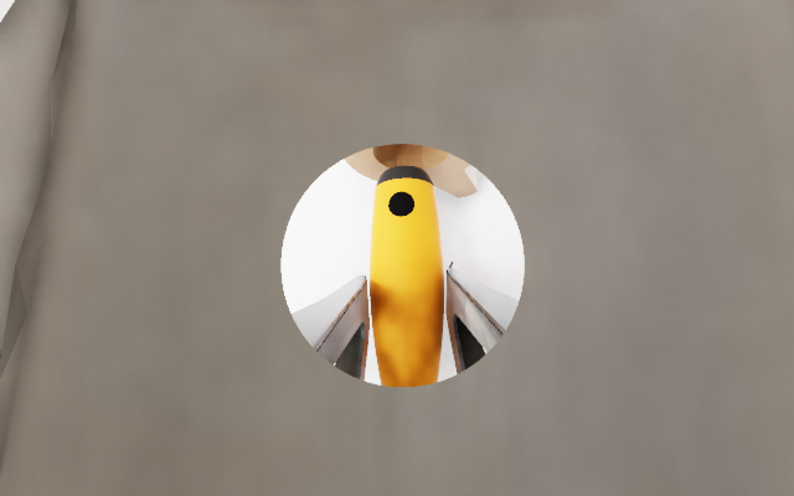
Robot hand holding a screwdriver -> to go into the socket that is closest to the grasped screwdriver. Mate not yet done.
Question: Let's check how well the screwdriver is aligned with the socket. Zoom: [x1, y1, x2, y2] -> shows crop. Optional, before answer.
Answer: [260, 50, 590, 380]
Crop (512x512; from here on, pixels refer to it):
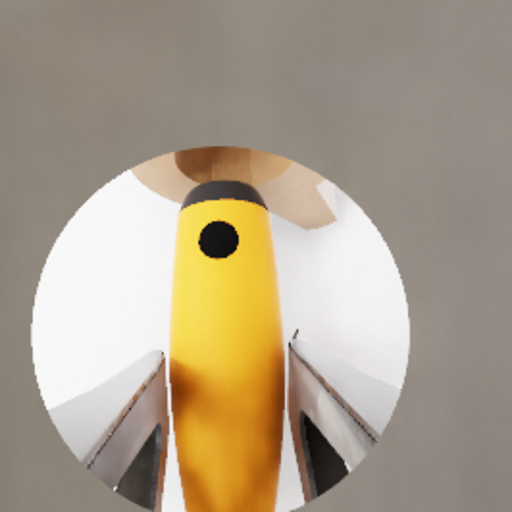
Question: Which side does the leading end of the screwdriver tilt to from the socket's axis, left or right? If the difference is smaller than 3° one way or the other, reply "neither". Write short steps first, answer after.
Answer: Leading end at x=222, y=195
50 mm back along its center line: x=227, y=404
If it were straight, that would be at x=229, y=402
The difference has a component of 1.8 px left
At about 4.63 px/mm, that's 1.8 / 4.63 = 0.4 mm
Its tail end leans asin(0.4 / 50) = 0° that way
Answer: neither
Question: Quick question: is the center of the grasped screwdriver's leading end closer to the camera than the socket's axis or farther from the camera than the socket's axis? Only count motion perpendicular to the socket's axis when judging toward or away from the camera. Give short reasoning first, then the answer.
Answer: Leading end at x=222, y=195, socket at x=234, y=155
Gap along the axis ≈ 4.0 mm
Pushed straight in, it lands at x=222, y=180
Its miss has a component of 24.4 px farther from the camera
Scale that way ≈ 2.45 px/mm
Offset = 24.4 / 2.45 = 10.0 mm
Answer: farther
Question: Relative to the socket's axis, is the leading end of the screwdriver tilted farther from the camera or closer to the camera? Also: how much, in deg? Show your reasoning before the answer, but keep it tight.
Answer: If it were straight, the screwdriver would be seen about 59° from end-on
It's seen about 65° from end-on
Its tail end leans 65 - 59 = 6° farther from the camera, so its leading end points closer to the camera
Answer: 6° closer
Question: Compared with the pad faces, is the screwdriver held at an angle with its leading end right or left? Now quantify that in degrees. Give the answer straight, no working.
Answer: 0°
